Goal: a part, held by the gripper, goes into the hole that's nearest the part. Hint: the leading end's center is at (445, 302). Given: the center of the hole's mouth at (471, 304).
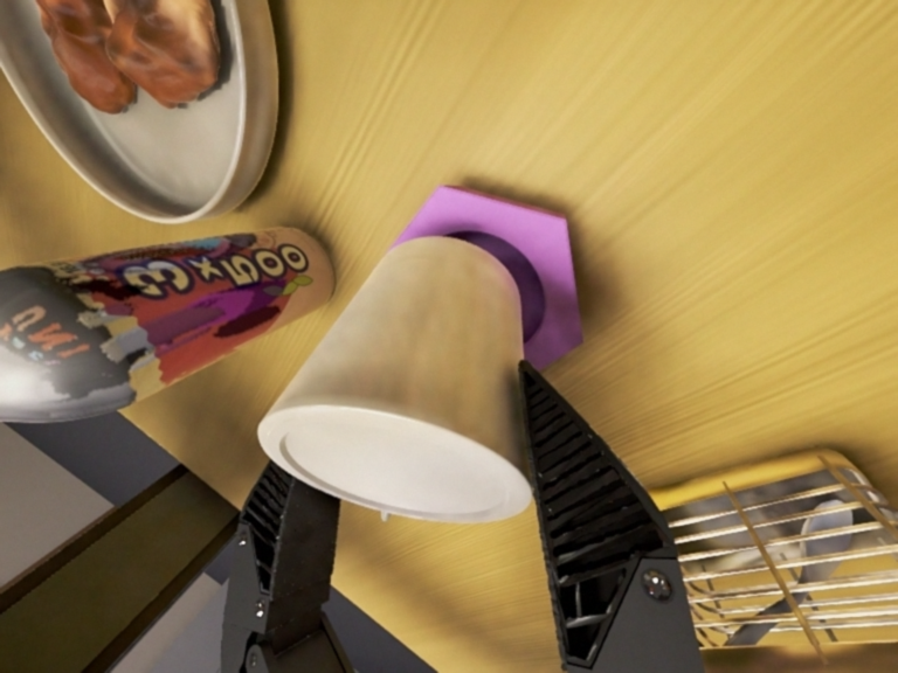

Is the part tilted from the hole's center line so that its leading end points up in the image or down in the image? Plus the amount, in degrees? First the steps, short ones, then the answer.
Leading end at (445, 302)
50 mm back along its center line: (425, 378)
If it were straight, that would be at (404, 344)
The difference has a component of 36.3 px down in the image
At about 2.15 px/mm, that's 36.3 / 2.15 = 16.9 mm
Its rear end leans asin(16.9 / 50) = 20° that way, so its leading end points up in the image
Answer: Up, 20 deg

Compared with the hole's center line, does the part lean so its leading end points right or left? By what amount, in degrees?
Left, 8 deg

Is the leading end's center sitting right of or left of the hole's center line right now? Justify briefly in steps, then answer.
Leading end at (445, 302), hole at (471, 304)
Gap along the axis ≈ 13.3 mm
Pushed straight in, it lands at (453, 295)
Its miss has a component of 18.1 px left
Scale that way ≈ 1.72 px/mm
Offset = 18.1 / 1.72 = 10.5 mm
Answer: Left

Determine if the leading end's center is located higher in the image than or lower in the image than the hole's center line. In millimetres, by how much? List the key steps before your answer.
Leading end at (445, 302), hole at (471, 304)
Gap along the axis ≈ 13.3 mm
Pushed straight in, it lands at (453, 295)
Its miss has a component of 7.9 px up in the image
Scale that way ≈ 1.69 px/mm
Offset = 7.9 / 1.69 = 4.7 mm
Answer: Higher, 4.7 mm

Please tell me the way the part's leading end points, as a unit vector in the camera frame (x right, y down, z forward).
[0.16, -0.71, 0.69]

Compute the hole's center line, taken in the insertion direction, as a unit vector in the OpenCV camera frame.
[0.31, -0.42, 0.85]

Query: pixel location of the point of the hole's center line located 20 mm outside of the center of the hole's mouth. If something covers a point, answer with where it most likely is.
(461, 317)
